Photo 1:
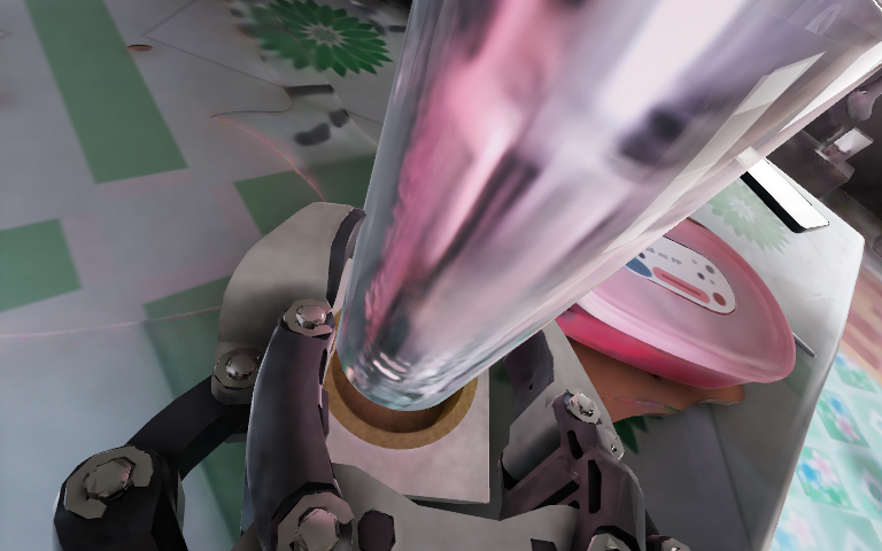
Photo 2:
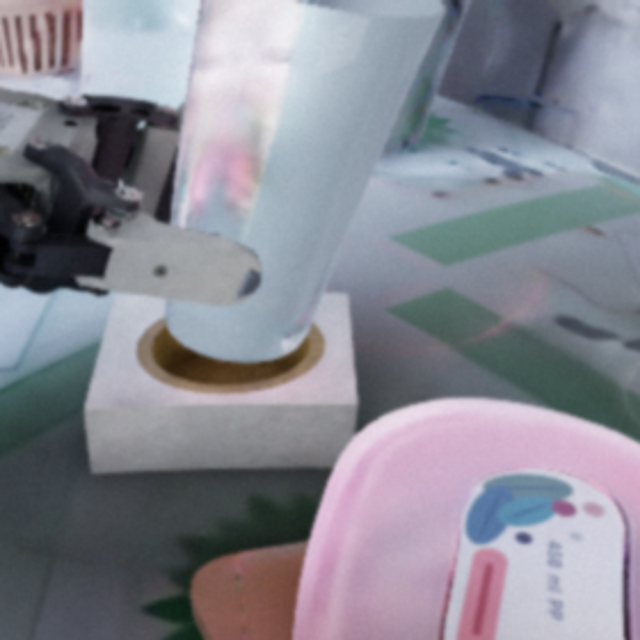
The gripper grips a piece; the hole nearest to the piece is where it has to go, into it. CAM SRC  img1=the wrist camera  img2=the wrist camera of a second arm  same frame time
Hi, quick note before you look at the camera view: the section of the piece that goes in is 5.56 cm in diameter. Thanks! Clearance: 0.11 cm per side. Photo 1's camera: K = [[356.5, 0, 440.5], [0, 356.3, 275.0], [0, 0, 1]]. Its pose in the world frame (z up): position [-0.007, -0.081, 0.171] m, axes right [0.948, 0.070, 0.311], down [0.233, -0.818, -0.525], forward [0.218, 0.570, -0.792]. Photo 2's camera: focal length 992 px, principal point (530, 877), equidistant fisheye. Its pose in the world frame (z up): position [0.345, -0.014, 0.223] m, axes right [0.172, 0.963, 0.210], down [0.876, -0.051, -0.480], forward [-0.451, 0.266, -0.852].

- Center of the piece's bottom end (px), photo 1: (401, 349)
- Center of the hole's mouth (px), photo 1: (402, 359)
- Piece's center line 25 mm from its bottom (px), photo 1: (422, 315)
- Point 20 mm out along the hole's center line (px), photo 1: (414, 341)
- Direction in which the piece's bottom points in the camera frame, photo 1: [-0.39, 0.62, 0.68]
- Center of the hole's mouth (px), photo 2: (230, 343)
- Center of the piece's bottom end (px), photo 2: (235, 323)
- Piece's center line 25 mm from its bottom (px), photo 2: (248, 267)
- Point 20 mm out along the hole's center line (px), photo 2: (232, 296)
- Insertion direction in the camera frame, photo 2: [-0.21, 0.48, 0.85]
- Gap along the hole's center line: 7.0 mm
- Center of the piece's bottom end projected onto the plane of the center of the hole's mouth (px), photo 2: (235, 339)
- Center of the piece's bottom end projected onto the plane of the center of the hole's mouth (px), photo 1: (397, 355)
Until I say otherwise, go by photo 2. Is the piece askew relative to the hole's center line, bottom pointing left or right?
Left
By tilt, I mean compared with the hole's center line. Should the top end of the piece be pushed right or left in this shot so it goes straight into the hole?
Left.
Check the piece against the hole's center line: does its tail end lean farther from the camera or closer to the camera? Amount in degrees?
5° closer
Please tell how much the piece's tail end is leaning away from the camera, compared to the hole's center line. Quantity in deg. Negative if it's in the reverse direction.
-5
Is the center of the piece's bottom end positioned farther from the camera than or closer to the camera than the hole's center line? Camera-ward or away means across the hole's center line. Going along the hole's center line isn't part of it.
Farther
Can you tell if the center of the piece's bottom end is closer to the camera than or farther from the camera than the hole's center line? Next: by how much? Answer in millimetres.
2.4 mm farther
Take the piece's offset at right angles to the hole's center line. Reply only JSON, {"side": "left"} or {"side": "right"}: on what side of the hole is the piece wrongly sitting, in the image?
{"side": "right"}
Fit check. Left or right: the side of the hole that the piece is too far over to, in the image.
Right
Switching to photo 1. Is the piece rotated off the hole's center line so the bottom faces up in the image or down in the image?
Down
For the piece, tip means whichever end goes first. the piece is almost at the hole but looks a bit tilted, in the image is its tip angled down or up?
its tip is angled down.
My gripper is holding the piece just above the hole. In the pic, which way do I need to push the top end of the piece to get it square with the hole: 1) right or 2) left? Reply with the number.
2
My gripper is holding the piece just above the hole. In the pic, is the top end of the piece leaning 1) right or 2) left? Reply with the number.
1
